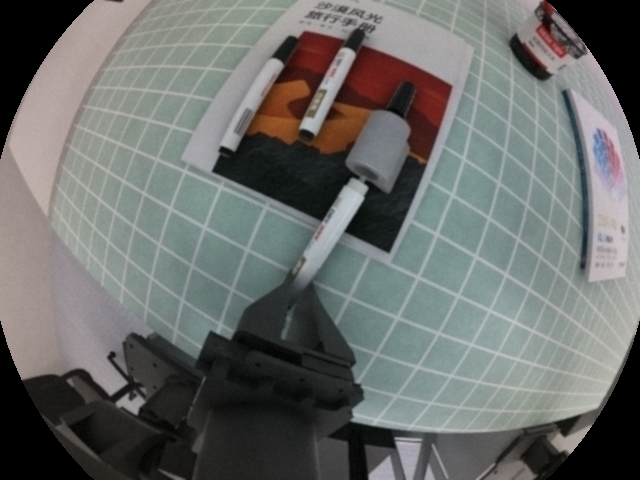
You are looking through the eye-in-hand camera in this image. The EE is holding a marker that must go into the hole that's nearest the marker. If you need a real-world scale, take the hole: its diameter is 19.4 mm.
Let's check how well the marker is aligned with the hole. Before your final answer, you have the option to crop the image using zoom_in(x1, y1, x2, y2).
zoom_in(290, 130, 410, 250)
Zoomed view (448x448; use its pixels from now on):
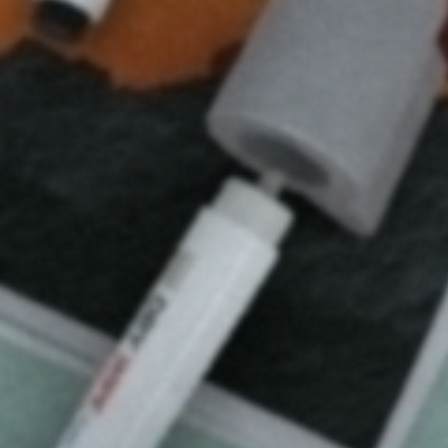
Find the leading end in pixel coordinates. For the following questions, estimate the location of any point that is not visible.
(278, 170)
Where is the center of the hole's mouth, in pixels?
(283, 159)
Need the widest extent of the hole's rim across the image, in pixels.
106
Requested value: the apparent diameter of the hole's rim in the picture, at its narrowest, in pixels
30
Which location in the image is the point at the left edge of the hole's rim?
(236, 136)
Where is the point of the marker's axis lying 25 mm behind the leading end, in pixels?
(207, 284)
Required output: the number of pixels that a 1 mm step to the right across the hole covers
5.5
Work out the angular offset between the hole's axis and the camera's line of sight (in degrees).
73.0
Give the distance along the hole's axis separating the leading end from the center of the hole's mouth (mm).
2.0
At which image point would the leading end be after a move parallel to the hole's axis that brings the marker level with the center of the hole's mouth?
(283, 160)
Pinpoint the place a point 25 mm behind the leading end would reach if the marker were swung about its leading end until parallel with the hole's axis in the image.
(218, 289)
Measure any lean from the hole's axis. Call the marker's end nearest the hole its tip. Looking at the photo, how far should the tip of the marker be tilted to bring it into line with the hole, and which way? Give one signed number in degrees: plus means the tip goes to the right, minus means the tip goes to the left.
-4.9°
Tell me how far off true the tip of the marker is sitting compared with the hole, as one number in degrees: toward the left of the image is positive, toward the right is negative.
-4.9°
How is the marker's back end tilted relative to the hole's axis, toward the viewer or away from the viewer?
away
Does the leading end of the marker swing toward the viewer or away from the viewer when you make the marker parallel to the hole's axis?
away
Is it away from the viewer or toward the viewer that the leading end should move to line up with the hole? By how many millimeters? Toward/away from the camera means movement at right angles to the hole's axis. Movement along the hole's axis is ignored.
Unclear from this view: probably between 3.0 mm toward and 7.0 mm away. A closer look or another angle would help.
